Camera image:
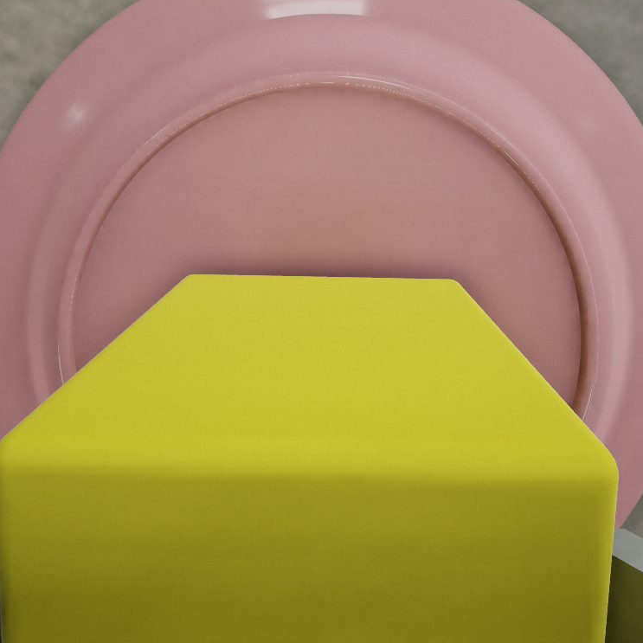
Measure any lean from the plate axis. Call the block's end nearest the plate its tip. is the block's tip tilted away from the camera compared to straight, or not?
no

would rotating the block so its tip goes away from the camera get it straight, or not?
yes

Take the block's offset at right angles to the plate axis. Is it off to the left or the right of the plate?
left

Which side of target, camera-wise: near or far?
Far.

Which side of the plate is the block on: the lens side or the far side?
the far side

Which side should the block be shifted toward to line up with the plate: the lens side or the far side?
the lens side
